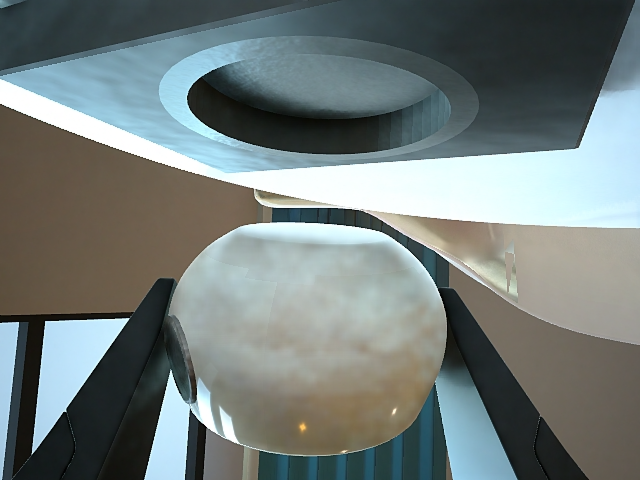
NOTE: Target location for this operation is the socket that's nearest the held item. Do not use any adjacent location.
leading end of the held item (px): (312, 231)
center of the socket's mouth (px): (318, 117)
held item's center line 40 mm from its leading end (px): (305, 387)
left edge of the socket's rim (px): (191, 111)
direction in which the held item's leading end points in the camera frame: [0.05, -0.99, -0.15]
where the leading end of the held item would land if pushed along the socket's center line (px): (317, 117)
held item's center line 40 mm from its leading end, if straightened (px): (305, 402)
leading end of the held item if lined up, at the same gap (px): (313, 231)
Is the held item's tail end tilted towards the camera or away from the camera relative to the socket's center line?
away
